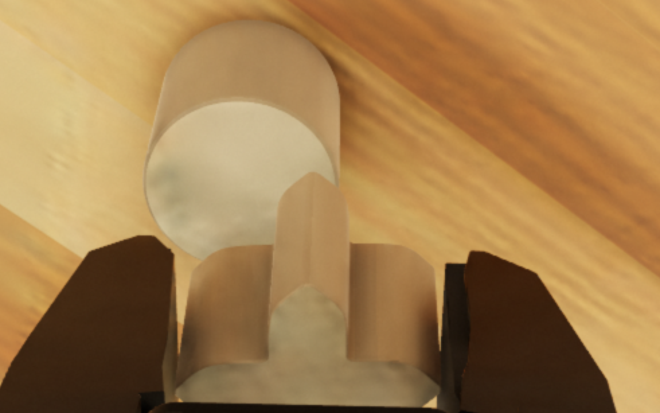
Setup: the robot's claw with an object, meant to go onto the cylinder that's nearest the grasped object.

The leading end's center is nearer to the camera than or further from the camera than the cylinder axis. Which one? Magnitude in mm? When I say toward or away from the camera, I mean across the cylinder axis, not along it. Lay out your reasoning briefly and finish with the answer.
Leading end at [312, 271], cylinder at [240, 187]
Gap along the axis ≈ 18.2 mm
Pushed straight on, it lands at [314, 207]
Its miss has a component of 13.7 px further from the camera
Scale that way ≈ 5.97 px/mm
Offset = 13.7 / 5.97 = 2.3 mm
Answer: 2.3 mm further

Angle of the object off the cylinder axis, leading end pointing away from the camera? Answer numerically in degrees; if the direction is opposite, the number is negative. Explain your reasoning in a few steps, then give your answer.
If it were straight, the object would be seen about 32° from end-on
It's seen about 37° from end-on
Its rear end leans 37 - 32 = 5° further from the camera, so its leading end points nearer to the camera
Answer: -5

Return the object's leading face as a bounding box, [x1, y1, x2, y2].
[185, 165, 440, 368]

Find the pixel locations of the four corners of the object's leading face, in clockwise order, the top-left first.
[185, 273], [312, 165], [440, 270], [311, 368]

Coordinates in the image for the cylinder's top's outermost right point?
[339, 195]

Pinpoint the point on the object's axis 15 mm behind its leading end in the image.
[309, 342]

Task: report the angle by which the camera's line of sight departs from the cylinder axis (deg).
29

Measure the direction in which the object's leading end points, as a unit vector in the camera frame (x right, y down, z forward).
[0.04, -0.57, 0.82]

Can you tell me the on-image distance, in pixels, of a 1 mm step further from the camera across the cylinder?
6.0

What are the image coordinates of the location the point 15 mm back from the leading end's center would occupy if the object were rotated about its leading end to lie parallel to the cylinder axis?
[310, 333]

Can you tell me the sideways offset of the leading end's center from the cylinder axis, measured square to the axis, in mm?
11.3
